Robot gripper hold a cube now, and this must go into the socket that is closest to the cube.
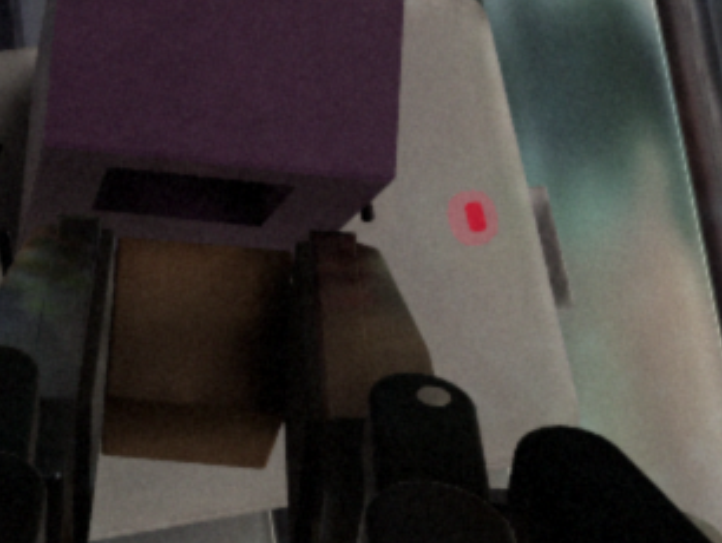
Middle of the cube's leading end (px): (198,278)
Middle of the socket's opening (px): (188,198)
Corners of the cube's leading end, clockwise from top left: (118,234), (293,249), (272,318), (112,304)
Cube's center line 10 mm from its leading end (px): (193,357)
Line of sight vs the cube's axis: 65 degrees
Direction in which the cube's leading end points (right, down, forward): [0.09, -0.90, 0.43]
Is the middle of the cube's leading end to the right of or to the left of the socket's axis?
Right
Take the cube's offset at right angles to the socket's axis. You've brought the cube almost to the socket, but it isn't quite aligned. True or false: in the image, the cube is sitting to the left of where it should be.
False
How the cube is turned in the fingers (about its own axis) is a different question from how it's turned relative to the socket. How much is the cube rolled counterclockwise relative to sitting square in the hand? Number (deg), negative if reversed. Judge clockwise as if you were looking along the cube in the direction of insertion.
-2
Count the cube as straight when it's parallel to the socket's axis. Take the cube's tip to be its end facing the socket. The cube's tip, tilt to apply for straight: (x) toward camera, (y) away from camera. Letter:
x
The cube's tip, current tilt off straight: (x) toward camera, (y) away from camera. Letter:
y
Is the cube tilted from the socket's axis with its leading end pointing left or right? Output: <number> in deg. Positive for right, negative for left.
-1
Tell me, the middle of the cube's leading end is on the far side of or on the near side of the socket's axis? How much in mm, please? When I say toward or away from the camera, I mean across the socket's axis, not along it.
Far side, 3.6 mm
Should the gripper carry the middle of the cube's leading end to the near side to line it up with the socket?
Yes
